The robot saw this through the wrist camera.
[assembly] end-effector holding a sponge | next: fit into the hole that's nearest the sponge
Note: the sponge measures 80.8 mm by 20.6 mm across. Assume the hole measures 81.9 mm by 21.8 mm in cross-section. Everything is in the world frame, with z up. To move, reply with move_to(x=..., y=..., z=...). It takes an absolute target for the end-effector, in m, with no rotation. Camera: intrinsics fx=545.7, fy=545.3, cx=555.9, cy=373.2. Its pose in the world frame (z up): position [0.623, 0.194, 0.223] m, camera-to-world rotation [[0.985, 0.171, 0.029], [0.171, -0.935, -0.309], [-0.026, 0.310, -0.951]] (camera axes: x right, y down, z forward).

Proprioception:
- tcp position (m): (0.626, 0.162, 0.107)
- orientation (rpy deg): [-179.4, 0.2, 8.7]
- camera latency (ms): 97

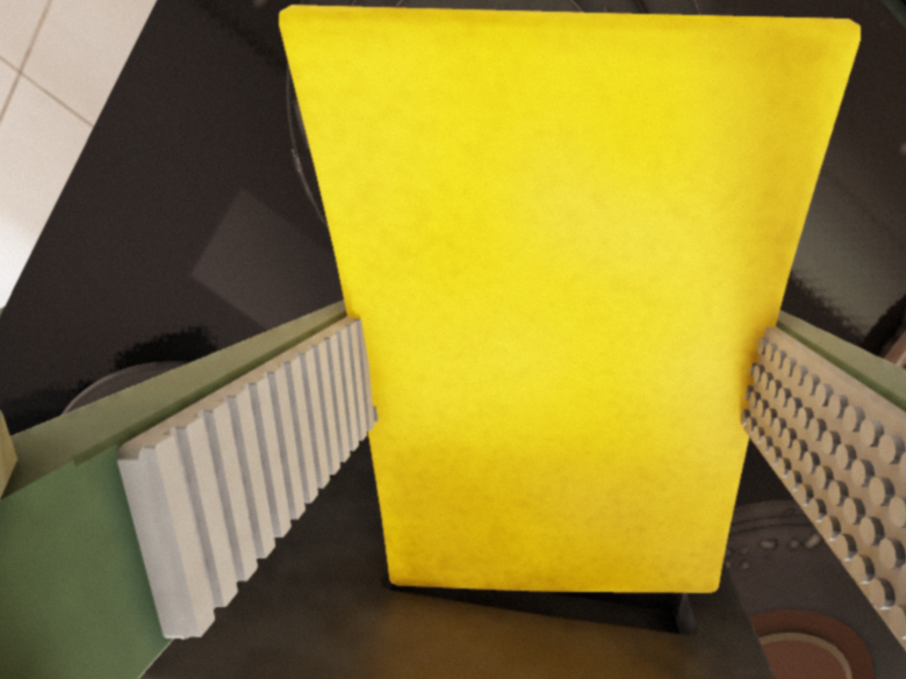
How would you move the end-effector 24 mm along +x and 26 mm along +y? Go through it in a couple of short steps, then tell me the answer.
Now at (0.626, 0.162, 0.107)
Move by (0.024, 0.026, 0.000)
x: 0.626 + 0.024 = 0.650
y: 0.162 + 0.026 = 0.188
z: 0.107 + 0.000 = 0.107
Answer: move_to(x=0.650, y=0.188, z=0.107)
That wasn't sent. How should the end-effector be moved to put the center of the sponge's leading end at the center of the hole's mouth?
move_to(x=0.624, y=0.152, z=0.104)
